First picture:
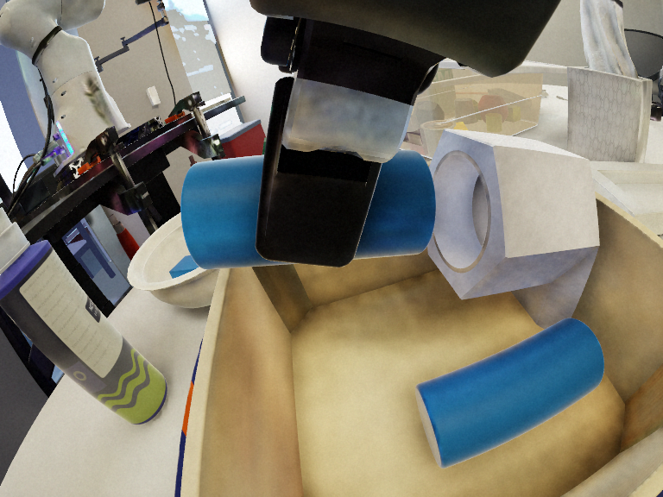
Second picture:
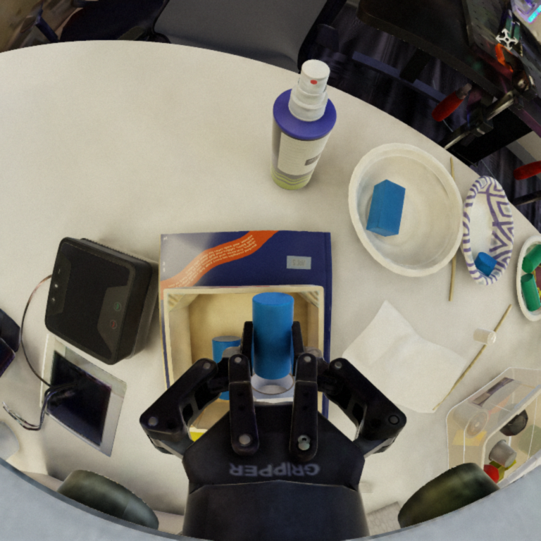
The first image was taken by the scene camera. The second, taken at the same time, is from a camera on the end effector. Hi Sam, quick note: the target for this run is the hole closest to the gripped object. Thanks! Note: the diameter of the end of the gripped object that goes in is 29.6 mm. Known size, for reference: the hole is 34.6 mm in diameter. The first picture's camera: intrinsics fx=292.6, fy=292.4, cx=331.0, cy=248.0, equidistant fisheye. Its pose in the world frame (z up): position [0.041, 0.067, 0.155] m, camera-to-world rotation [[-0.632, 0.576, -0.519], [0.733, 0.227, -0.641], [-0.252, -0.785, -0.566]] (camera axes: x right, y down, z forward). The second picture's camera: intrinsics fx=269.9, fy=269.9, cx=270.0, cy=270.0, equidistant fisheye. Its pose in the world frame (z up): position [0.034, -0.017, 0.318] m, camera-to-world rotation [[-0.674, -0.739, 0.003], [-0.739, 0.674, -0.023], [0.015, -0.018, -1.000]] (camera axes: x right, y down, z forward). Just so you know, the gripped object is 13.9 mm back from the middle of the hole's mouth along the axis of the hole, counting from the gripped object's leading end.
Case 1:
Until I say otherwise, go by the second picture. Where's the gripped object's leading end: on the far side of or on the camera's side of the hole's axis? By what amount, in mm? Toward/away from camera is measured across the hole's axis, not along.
camera's side, 3.5 mm
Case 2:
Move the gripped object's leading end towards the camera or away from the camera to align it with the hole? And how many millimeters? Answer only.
away, 3.5 mm
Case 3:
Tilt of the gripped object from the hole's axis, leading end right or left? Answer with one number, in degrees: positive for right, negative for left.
-1
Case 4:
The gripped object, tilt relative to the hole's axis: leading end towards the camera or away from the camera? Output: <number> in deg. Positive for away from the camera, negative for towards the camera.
0
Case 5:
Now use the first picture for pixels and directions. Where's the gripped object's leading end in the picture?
x=415, y=202
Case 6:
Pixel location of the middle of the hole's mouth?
x=455, y=211
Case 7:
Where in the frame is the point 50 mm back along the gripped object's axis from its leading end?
x=235, y=213
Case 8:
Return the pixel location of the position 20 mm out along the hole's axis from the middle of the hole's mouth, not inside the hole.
x=394, y=214
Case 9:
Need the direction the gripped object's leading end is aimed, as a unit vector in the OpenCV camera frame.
[0.99, -0.07, 0.08]
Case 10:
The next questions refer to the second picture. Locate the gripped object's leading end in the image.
x=272, y=369
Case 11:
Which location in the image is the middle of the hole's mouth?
x=271, y=380
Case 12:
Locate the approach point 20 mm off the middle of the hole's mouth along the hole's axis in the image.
x=271, y=360
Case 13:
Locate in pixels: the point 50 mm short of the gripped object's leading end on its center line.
x=272, y=311
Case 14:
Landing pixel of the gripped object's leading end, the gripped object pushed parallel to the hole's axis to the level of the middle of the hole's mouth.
x=272, y=383
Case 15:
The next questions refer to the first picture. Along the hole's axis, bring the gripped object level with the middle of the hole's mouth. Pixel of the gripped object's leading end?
x=457, y=201
